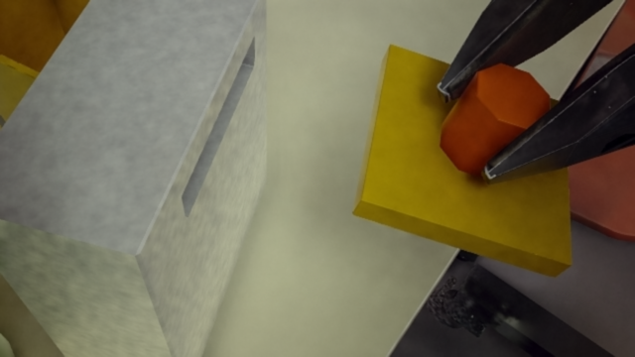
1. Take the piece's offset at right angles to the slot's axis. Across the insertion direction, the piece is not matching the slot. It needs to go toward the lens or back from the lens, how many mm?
Toward the lens, 2 mm.

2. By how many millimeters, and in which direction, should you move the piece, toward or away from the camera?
2 mm toward the camera

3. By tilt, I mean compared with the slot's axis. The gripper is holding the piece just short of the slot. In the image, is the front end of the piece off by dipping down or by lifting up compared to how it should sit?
up

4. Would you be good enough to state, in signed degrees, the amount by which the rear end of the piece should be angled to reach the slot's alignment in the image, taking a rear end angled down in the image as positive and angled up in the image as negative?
-4°

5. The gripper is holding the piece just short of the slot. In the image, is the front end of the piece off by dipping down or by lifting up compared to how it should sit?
up

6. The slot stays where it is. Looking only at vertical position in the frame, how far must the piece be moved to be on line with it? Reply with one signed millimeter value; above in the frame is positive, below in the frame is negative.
-7 mm

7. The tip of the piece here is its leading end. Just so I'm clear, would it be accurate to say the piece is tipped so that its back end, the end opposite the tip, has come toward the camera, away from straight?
No
